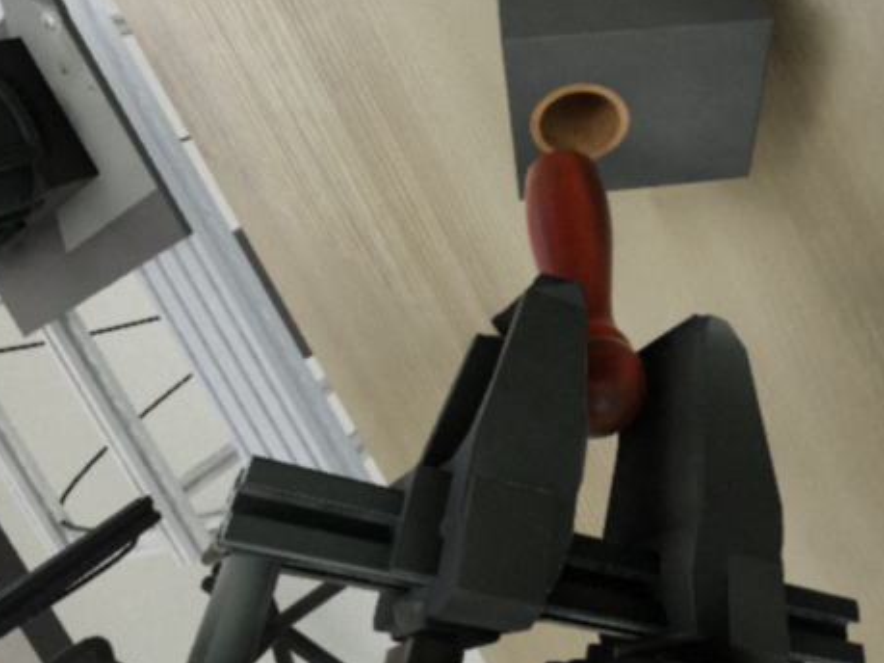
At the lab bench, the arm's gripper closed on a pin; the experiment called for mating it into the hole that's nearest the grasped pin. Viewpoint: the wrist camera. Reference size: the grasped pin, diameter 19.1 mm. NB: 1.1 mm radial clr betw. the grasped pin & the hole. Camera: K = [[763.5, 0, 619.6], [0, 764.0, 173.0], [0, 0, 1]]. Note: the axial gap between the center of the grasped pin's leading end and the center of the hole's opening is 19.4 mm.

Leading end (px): x=562, y=179
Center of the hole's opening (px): x=580, y=124
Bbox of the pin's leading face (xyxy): [525, 147, 600, 209]
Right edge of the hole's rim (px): x=620, y=117
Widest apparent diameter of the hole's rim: 82 px
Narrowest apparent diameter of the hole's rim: 63 px
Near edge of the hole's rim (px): x=575, y=91
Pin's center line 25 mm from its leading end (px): x=572, y=244
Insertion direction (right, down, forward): [-0.15, -0.67, 0.72]
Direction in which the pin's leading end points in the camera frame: [-0.14, -0.55, 0.82]
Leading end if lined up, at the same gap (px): x=589, y=175
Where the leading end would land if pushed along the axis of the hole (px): x=555, y=128
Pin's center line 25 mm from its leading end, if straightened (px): x=574, y=257

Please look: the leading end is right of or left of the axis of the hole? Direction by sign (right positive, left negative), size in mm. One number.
-6.4

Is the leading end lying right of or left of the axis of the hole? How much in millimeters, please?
Left, 6.4 mm

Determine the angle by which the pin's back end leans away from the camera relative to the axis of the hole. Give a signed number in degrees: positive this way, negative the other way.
-9

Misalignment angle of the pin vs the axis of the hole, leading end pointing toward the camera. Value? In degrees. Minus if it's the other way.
-9
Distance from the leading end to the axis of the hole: 6.4 mm
